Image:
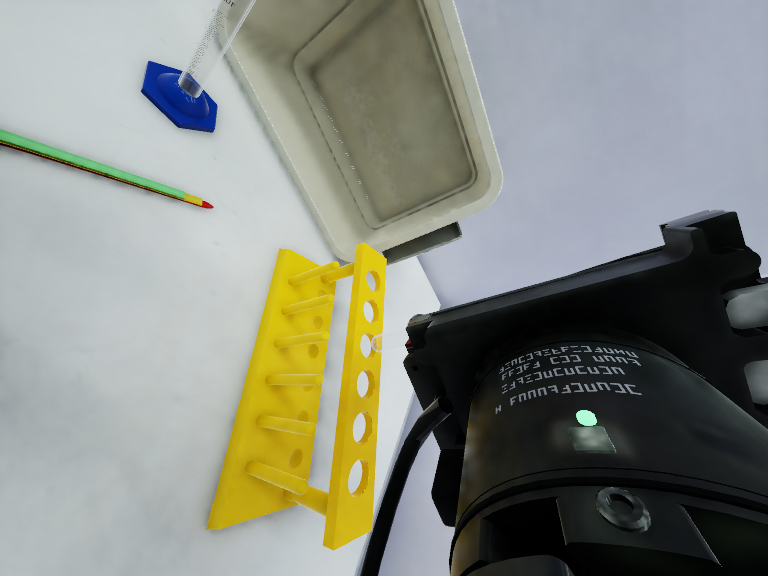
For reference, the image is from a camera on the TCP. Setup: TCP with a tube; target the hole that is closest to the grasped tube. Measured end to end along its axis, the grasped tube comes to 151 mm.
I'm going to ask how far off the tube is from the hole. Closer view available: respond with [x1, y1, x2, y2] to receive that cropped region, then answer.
[330, 300, 430, 400]
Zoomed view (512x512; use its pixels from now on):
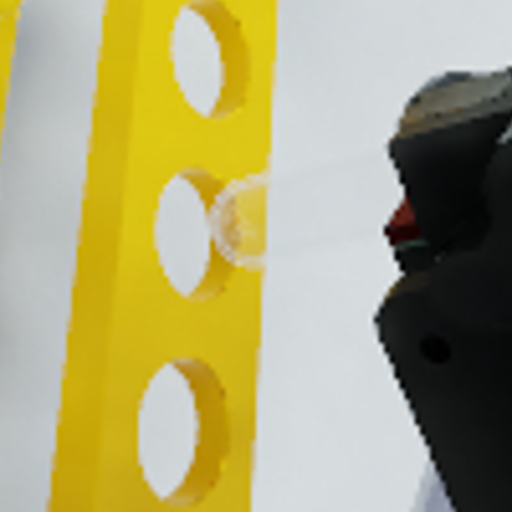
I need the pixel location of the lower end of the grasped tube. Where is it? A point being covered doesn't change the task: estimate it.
(218, 230)
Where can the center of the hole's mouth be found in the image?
(200, 232)
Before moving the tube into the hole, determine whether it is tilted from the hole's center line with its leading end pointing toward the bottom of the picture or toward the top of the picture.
Down
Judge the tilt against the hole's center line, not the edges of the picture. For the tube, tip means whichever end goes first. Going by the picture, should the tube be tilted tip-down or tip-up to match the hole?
tip-up
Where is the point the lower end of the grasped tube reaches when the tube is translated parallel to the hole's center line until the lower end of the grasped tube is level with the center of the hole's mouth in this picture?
(201, 232)
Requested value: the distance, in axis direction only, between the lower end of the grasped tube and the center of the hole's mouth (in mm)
3.8
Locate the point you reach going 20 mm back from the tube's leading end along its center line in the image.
(316, 206)
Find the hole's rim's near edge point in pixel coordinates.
(157, 237)
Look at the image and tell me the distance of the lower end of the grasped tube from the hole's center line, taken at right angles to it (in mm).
0.2
